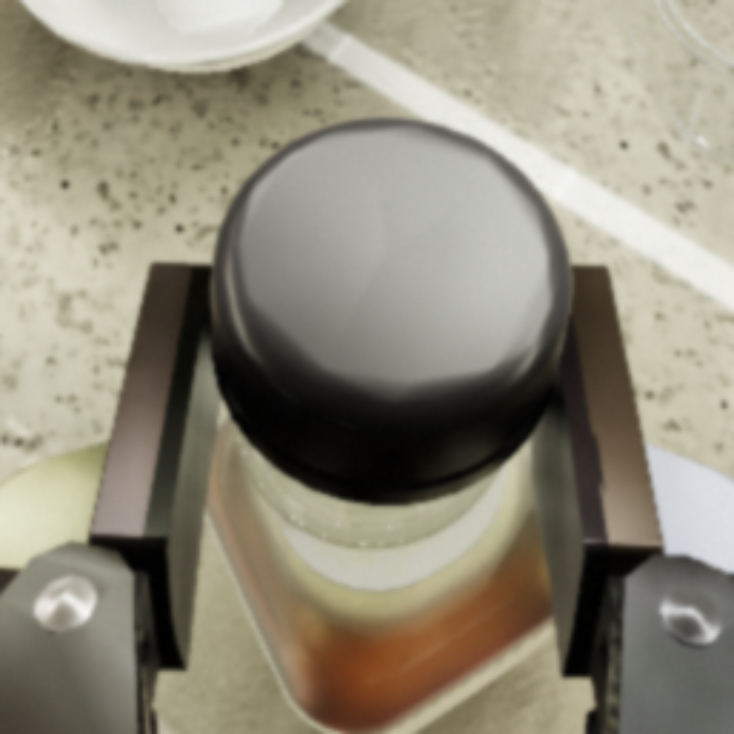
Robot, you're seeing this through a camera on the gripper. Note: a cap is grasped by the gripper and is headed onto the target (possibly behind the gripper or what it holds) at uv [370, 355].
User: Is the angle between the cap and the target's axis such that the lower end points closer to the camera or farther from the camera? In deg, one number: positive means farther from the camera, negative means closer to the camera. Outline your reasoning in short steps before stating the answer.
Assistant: If it were straight, the cap would be seen about 18° from end-on
It's seen about 30° from end-on
Its back end leans 30 - 18 = 12° farther from the camera, so its lower end points closer to the camera
So: -12
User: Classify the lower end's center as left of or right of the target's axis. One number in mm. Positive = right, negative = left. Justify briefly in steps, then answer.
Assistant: Lower end at (385, 328), target at (370, 355)
Gap along the axis ≈ 10.0 mm
Pushed straight on, it lands at (388, 355)
Its miss has a component of 17.8 px right
Scale that way ≈ 8.27 px/mm
Offset = 17.8 / 8.27 = 2.2 mm
So: 2.2
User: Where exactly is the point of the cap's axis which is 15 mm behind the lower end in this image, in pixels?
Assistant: (392, 254)
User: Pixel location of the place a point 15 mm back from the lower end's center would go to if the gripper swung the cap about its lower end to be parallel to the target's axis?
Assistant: (379, 282)
